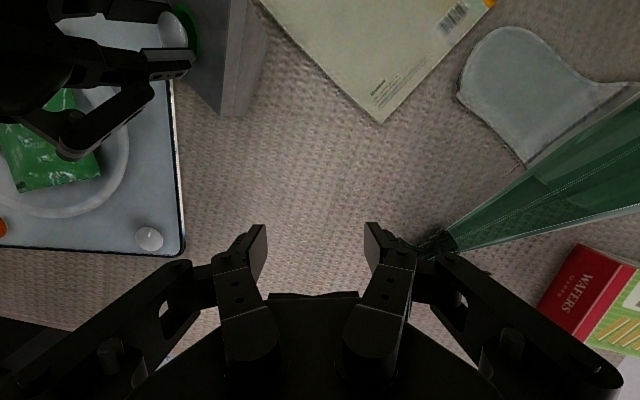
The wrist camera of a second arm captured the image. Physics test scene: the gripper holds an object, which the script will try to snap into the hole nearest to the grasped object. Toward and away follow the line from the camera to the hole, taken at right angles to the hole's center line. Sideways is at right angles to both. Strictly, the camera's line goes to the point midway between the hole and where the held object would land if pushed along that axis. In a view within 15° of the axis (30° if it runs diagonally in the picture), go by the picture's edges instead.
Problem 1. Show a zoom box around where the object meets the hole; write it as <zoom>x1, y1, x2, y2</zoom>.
<zoom>130, 0, 230, 100</zoom>
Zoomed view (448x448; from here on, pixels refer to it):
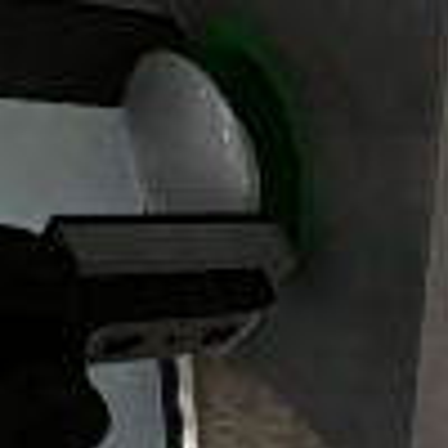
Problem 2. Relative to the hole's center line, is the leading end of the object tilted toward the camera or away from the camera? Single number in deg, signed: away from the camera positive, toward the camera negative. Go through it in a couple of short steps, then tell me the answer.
If it were straight, the object would be seen about 65° from end-on
It's seen about 55° from end-on
Its back end leans 65 - 55 = 10° toward the camera, so its leading end points away from the camera
=> 10
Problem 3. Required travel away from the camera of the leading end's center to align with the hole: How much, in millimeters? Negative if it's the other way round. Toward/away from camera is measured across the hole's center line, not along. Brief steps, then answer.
Leading end at (221, 163), hole at (252, 157)
Gap along the axis ≈ 4.4 mm
Pushed straight in, it lands at (247, 165)
Its miss has a component of 6.5 px away from the camera
Scale that way ≈ 2.87 px/mm
Offset = 6.5 / 2.87 = 2.3 mm
=> -2.3
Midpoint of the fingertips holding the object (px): (173, 158)
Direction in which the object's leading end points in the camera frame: [0.50, -0.44, 0.75]
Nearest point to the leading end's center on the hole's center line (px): (226, 156)
